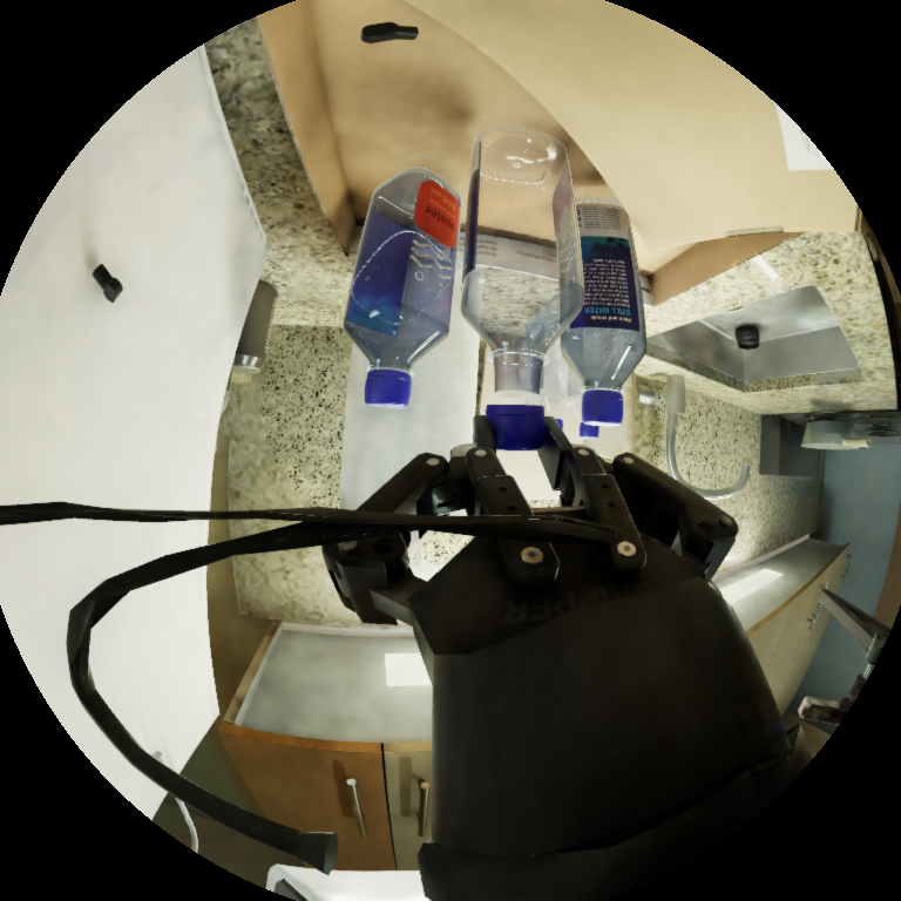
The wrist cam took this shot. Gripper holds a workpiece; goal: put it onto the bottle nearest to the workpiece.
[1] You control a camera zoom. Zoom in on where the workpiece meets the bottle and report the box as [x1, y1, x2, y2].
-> [460, 350, 580, 470]
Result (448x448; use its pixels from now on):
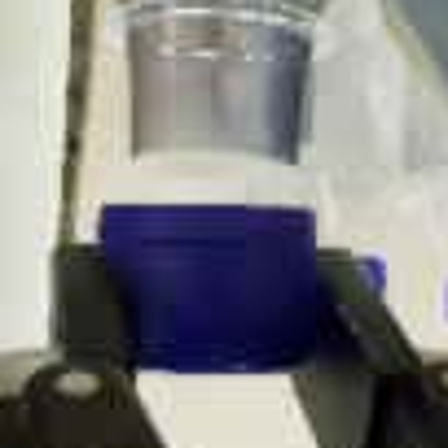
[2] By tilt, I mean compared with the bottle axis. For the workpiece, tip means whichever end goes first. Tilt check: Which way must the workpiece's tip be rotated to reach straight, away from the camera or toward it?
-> The tip must be rotated 7° away from the camera.
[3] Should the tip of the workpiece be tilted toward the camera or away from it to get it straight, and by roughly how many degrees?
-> Away from the camera, 7°
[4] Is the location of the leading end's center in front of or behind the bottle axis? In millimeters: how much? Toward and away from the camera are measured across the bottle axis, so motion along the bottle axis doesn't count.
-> Unclear from this view: probably between 5 mm in front and 10 mm behind. I'd look again from closer, or from another side.
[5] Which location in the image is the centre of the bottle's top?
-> [213, 166]
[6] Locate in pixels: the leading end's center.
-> [207, 205]
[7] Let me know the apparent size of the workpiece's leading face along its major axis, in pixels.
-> 217 px
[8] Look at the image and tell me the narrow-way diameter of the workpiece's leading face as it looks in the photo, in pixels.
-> 2 px
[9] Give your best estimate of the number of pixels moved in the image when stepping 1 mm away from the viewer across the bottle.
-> 1.2
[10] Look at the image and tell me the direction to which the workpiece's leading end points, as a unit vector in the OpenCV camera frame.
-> [0.00, -0.99, -0.13]
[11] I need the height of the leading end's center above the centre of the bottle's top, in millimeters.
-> 6 mm
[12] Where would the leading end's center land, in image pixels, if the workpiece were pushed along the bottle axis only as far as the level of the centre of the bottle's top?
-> [209, 164]
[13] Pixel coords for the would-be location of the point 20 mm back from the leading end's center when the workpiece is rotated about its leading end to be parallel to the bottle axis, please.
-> [198, 353]
